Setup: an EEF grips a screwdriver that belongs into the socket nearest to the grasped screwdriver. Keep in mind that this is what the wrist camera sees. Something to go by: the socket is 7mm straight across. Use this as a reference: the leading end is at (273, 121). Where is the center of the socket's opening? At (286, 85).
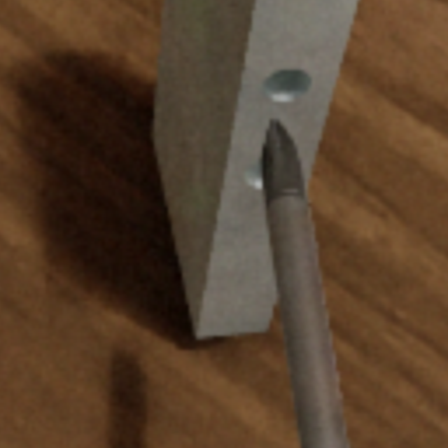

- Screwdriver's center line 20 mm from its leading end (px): (292, 242)
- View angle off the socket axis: 56°
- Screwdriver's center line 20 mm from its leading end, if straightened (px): (304, 257)
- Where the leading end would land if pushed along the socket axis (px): (264, 81)
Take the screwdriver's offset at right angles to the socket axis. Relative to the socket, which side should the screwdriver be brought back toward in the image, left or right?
Right
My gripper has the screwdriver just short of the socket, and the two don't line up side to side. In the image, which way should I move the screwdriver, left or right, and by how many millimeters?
Right, 2.8 mm
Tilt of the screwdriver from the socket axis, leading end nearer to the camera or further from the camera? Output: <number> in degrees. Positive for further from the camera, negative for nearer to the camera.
11
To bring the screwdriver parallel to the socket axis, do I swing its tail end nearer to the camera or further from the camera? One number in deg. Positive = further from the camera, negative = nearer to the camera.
11
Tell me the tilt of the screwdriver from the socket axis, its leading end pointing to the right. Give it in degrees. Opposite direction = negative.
3
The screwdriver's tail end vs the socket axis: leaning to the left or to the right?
Left
